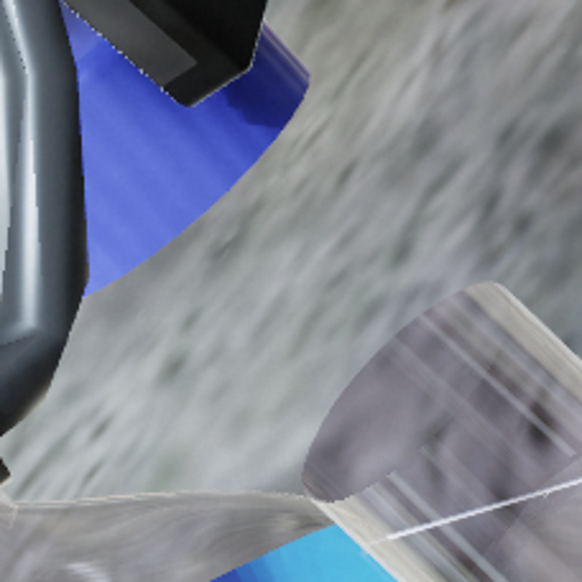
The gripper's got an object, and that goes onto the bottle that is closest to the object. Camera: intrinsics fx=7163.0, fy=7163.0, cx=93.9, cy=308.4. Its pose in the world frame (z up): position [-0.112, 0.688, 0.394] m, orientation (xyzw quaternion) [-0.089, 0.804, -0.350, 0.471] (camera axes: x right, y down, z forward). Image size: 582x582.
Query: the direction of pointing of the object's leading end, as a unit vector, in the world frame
[-0.03, 0.12, -0.99]
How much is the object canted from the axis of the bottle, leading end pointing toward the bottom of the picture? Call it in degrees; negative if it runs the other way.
5
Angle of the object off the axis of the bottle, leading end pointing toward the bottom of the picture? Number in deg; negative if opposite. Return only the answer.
5
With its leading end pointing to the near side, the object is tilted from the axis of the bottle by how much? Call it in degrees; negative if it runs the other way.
5
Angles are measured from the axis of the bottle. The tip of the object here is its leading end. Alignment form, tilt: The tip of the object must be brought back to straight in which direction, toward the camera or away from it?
The tip must be brought back 5° away from the camera.
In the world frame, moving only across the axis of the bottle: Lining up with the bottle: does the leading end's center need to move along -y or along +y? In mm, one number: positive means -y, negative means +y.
1
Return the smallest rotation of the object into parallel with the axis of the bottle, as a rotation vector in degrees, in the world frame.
[-7, -2, 0]
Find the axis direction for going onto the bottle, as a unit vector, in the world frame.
[0.00, 0.00, -1.00]
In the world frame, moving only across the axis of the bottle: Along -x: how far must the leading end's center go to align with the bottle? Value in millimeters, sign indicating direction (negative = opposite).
0
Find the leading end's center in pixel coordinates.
(176, 184)
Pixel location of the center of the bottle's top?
(407, 391)
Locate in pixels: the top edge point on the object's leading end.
(307, 67)
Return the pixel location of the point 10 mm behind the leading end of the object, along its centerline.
(102, 101)
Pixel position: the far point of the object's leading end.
(148, 159)
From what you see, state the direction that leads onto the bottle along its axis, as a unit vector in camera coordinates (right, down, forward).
[0.70, 0.65, 0.31]
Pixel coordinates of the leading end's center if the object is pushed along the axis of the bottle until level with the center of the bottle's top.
(401, 397)
